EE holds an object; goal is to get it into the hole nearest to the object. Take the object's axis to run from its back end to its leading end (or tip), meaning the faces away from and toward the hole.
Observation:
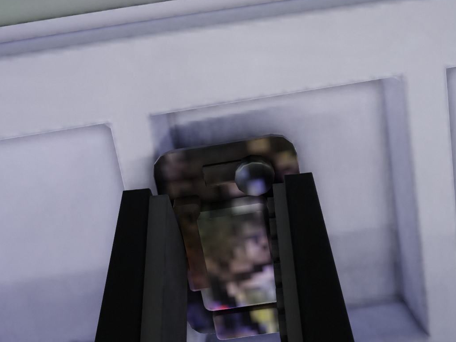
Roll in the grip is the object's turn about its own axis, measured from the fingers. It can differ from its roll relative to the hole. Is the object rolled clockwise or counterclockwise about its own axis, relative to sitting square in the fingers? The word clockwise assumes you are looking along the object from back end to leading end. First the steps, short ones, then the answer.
Across its leading end, its midline runs from (171, 248) to (307, 227)
Square in the fingers, that would run from (170, 245) to (307, 230)
So it's rolled about 3° counterclockwise
=> Counterclockwise
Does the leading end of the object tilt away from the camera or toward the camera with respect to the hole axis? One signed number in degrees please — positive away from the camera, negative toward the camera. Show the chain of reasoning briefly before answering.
If it were straight, the object would be seen about 26° from end-on
It's seen about 29° from end-on
Its back end leans 29 - 26 = 3° away from the camera, so its leading end points toward the camera
=> -3
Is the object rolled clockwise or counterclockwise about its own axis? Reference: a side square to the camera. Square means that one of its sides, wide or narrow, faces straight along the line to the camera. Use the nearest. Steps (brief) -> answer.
Across its leading end, its midline runs from (171, 248) to (307, 227)
Square to the camera, that would run from (170, 240) to (307, 235)
So it's rolled about 8° counterclockwise
=> Counterclockwise
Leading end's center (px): (238, 238)
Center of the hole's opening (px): (295, 232)
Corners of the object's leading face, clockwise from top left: (149, 153), (293, 130), (320, 315), (190, 332)
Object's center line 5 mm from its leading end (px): (239, 251)
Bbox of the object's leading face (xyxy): [149, 130, 320, 332]
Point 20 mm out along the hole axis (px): (307, 285)
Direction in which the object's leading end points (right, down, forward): [0.01, -0.33, 0.94]
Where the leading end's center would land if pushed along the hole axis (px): (238, 232)
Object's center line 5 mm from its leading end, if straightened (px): (239, 250)
